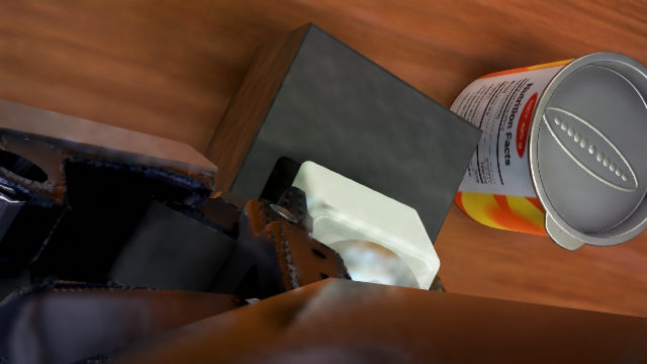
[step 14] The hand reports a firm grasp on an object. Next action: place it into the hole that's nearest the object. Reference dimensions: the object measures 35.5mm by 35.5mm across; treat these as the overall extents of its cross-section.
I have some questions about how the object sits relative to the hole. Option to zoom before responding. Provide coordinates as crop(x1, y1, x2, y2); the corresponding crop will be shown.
crop(170, 54, 480, 364)
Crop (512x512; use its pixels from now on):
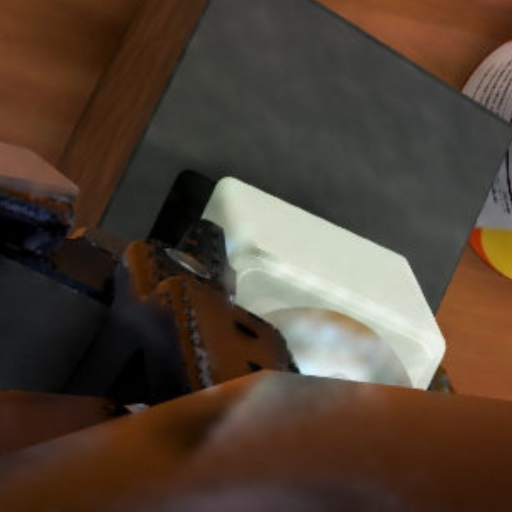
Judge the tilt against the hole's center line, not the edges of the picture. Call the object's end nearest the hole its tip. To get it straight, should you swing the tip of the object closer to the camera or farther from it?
closer
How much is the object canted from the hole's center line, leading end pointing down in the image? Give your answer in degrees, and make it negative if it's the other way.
-10
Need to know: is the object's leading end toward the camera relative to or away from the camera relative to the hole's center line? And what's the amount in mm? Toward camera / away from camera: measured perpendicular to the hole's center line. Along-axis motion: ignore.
Away, 4.1 mm
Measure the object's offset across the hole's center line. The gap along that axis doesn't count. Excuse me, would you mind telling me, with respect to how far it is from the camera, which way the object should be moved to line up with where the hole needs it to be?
Nearer the camera
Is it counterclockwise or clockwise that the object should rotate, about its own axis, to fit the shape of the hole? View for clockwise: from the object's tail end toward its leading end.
Clockwise
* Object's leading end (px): (272,310)
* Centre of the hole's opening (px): (227,309)
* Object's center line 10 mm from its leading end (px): (276,322)
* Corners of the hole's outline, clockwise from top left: (182,164), (356,258), (270,450), (85,365)
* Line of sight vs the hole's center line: 22°
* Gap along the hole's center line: 9.7 mm
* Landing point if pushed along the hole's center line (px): (250,304)
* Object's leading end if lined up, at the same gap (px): (248,316)
